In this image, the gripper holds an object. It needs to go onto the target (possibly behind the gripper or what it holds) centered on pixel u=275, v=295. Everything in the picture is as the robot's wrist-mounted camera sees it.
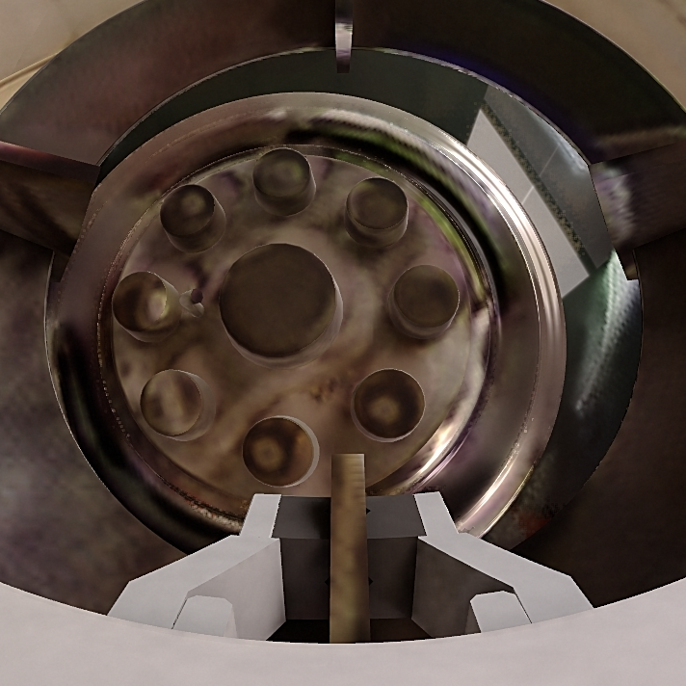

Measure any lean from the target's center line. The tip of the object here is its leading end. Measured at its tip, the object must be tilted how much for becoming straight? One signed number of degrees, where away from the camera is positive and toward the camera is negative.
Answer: +6°
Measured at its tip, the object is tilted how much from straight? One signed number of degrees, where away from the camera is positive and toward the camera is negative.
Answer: -6°
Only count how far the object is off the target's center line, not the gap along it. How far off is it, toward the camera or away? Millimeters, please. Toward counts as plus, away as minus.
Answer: +5.9 mm
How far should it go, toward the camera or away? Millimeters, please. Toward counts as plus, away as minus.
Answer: -5.9 mm
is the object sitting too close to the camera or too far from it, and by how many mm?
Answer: too close to the camera, 5.9 mm
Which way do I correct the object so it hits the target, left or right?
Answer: left
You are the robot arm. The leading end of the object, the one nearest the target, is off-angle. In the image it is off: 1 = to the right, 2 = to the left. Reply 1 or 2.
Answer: 2
